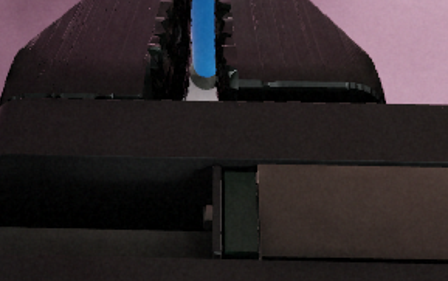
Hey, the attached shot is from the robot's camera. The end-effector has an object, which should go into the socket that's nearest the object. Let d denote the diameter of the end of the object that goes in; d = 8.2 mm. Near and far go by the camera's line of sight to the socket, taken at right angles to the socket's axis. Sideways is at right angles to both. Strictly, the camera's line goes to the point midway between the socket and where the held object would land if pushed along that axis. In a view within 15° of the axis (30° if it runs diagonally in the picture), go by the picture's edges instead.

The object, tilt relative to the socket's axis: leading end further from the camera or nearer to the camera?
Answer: nearer
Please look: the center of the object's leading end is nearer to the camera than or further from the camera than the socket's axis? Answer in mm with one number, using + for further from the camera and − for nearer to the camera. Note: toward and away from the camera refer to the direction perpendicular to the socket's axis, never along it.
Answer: 1.5
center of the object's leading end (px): (206, 65)
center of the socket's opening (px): (205, 72)
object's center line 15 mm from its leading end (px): (206, 35)
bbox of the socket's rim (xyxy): [189, 56, 221, 89]
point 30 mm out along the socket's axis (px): (226, 29)
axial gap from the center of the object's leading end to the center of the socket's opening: 1.2 mm
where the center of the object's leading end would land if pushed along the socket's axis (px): (205, 67)
